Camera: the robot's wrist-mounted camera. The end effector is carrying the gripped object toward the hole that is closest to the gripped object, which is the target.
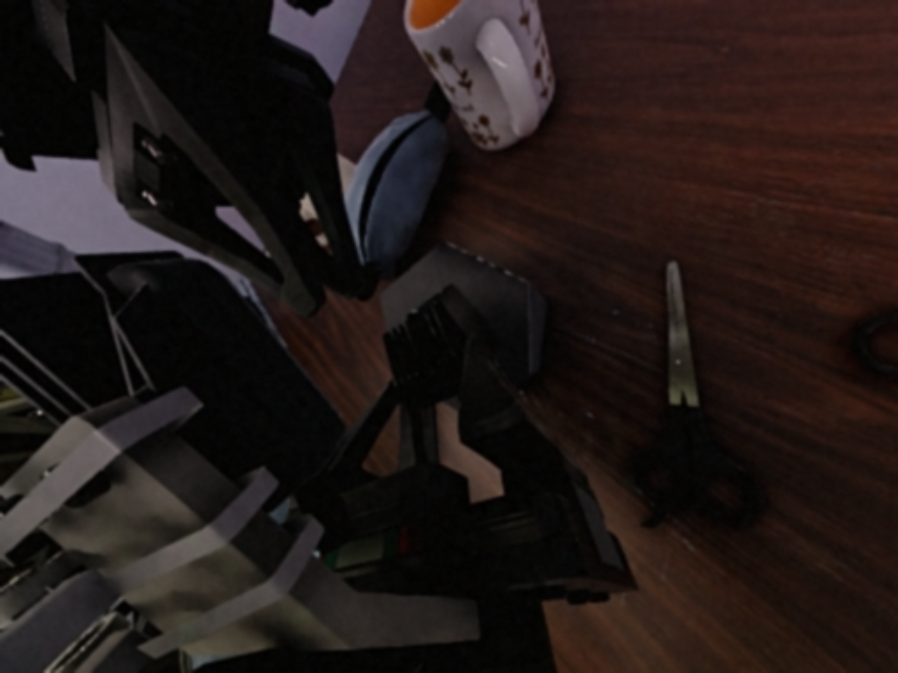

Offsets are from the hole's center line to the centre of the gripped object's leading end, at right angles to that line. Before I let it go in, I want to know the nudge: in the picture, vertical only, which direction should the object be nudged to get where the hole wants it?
Up

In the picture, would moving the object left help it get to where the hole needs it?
Yes

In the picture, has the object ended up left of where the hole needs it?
No

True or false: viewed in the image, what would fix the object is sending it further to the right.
False

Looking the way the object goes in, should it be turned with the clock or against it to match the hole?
Against it

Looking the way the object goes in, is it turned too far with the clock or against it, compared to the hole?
With it

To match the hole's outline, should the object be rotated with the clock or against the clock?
against

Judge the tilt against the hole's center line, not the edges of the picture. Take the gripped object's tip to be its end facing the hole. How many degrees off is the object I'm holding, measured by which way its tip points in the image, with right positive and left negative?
-7°

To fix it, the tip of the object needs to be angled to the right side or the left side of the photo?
It needs to be angled to the right side.

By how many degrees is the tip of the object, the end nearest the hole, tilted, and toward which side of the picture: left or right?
7° to the left
